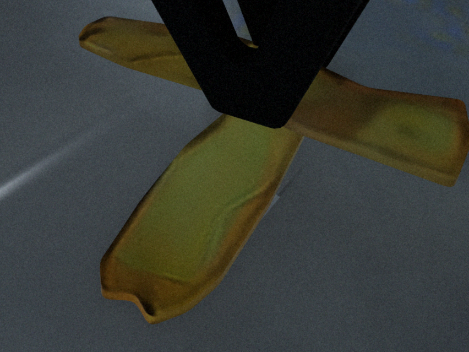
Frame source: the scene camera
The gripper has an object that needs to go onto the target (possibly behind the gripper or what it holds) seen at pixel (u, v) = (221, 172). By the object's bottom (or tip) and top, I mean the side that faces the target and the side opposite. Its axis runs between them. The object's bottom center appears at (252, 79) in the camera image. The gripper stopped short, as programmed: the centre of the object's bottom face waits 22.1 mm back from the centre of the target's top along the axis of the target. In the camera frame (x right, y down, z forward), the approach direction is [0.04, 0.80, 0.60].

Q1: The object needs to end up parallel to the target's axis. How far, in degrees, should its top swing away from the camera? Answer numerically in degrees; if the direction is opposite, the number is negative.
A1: 0.3
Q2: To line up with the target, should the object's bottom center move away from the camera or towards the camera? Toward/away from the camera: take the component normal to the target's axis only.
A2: Towards
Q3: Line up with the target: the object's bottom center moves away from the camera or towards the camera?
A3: Towards
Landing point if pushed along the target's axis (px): (243, 160)
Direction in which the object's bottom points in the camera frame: [0.06, 0.80, 0.60]
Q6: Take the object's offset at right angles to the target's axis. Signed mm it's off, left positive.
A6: -4.4 mm
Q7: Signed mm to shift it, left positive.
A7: 4.4 mm
